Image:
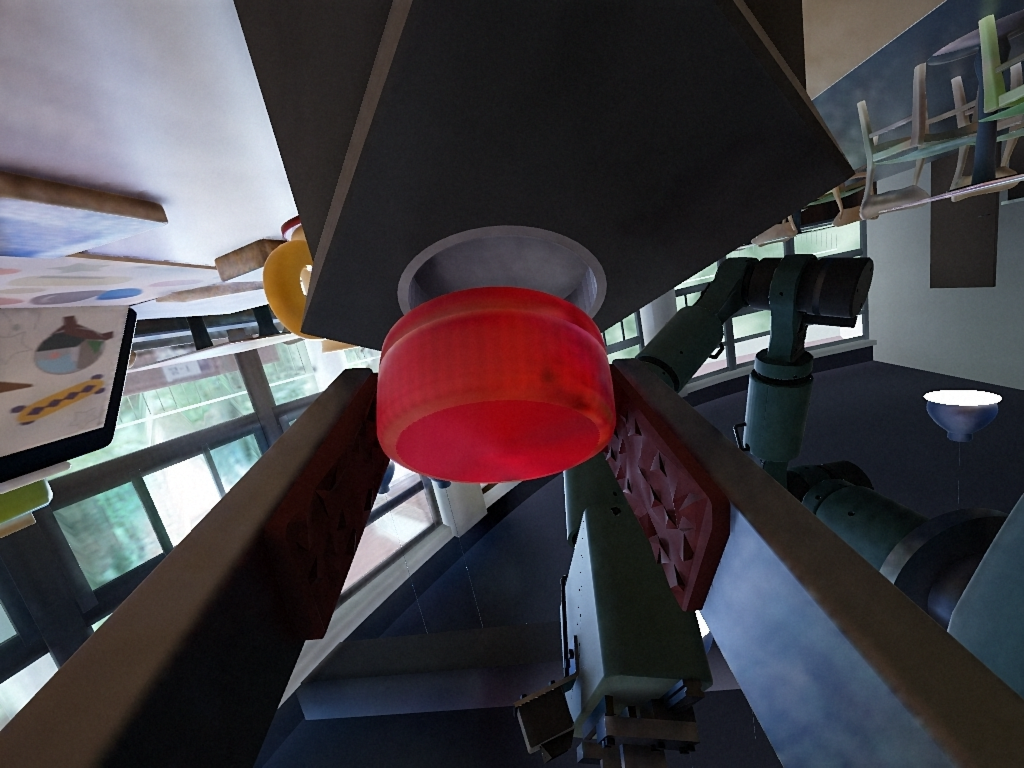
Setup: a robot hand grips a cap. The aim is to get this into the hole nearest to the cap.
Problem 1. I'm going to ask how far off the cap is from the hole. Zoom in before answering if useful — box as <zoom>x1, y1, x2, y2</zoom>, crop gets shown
<zoom>140, 20, 670, 550</zoom>
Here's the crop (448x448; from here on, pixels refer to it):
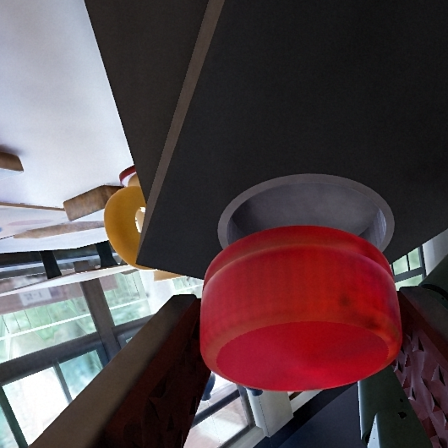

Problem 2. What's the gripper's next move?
Tilt the cap's back end 8.5 degrees to the far side, pivoting on its leading end. Shift the cap 0.0025 m right and 0.0083 m to the far side. Then push it straight in.
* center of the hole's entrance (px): [307, 240]
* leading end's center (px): [299, 292]
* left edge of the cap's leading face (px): [207, 297]
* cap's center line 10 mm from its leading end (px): [302, 331]
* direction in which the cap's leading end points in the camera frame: [-0.07, -0.84, 0.53]
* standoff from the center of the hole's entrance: 0.0196 m
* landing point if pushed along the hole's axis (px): [296, 221]
